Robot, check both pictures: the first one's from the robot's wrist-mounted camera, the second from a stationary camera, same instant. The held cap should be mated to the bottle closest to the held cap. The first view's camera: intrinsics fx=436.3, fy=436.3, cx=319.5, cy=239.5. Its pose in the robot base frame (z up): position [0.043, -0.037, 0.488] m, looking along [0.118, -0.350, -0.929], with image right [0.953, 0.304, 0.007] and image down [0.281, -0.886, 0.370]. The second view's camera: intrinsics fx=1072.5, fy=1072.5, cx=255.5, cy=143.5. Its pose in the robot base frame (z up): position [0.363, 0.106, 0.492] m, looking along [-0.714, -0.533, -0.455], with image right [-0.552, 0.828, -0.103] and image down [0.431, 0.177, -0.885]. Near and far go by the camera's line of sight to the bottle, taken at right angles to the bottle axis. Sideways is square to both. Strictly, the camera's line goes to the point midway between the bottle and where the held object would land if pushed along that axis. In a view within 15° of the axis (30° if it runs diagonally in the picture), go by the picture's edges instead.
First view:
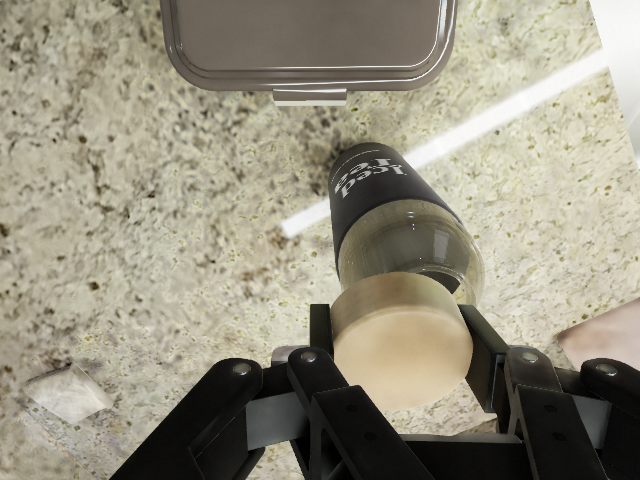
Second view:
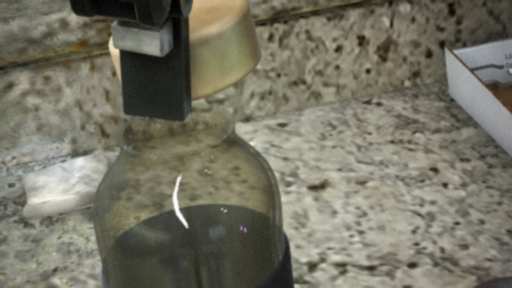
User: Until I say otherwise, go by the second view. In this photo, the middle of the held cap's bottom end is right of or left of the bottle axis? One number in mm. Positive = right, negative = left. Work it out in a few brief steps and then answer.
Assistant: Leading end at (194, 75), bottle at (176, 128)
Gap along the axis ≈ 12.4 mm
Pushed straight on, it lands at (199, 107)
Its miss has a component of 25.7 px right
Scale that way ≈ 2.88 px/mm
Offset = 25.7 / 2.88 = 8.9 mm
Answer: +8.9
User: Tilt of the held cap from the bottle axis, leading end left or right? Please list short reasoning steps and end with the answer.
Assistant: Leading end at (194, 75)
10 mm back along its center line: (186, 49)
If it were straight, that would be at (190, 49)
The difference has a component of 4.5 px left
At about 2.9 px/mm, that's 4.5 / 2.9 = 1.6 mm
Its tail end leans asin(1.6 / 10) = 9° that way, so its leading end points right
Answer: Right
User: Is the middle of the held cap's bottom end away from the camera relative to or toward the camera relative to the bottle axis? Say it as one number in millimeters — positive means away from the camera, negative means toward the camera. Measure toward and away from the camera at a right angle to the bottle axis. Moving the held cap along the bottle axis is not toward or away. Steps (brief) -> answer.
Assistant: The second view: leading end at (194, 75), bottle at (176, 128)
The first view: leading end at (391, 322), bottle at (426, 311)
Let g be the gap along the axis, d the offset away from the second view's camera, and s the offset to the right in the second view
s ≈ 8.9 mm
In the second view it looks 17.2 mm out along the axis: 0.9 g + 0.43 d - 0.01 s = 17.2
In the first view it looks -13.7 mm across the axis (right is positive): -1.0 d + 0.05 s = -13.7
Solving: g = 12.5 mm, d = 14.1 mm
Answer: +14.1
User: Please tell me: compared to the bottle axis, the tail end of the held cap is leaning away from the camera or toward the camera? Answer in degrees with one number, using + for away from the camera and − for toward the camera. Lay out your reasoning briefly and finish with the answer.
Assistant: Leading end at (194, 75)
10 mm back along its center line: (186, 49)
If it were straight, that would be at (190, 49)
The difference has a component of 0.6 px away from the camera
At about 1.07 px/mm, that's 0.6 / 1.07 = 0.6 mm
Its tail end leans asin(0.6 / 10) = 3° that way, so its leading end points toward the camera
Answer: +3
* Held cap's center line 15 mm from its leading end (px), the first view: (397, 351)
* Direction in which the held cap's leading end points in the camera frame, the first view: [-0.02, -0.52, 0.86]
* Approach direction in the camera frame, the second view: [0.10, 0.88, 0.45]
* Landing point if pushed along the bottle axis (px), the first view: (386, 306)
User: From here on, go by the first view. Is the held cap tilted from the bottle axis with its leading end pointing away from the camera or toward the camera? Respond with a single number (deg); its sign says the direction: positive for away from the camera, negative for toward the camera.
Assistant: -9
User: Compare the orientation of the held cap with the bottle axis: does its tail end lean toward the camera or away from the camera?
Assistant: Away
